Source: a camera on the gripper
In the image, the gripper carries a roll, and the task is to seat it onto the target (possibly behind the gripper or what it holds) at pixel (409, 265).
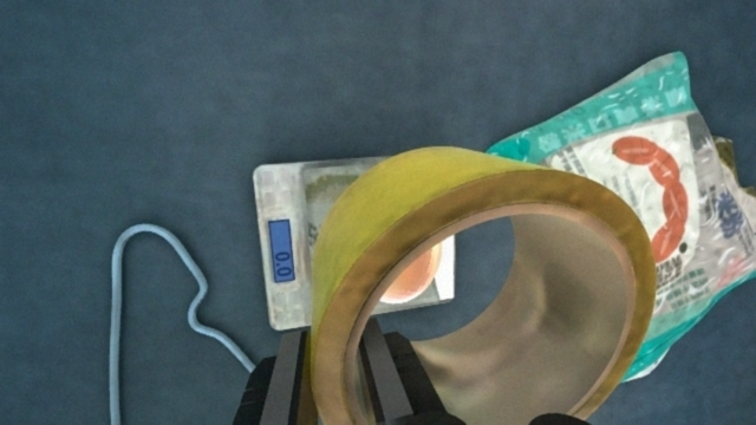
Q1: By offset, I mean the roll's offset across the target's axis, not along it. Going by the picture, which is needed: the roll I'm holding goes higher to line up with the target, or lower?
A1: lower

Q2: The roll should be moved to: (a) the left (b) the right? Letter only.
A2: a

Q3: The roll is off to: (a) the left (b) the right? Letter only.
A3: b

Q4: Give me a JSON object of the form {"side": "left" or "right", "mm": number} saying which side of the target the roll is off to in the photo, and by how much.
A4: {"side": "right", "mm": 5.4}

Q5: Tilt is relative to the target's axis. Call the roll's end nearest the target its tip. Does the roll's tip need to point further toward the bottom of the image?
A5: Yes

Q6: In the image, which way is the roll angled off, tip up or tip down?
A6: Tip up
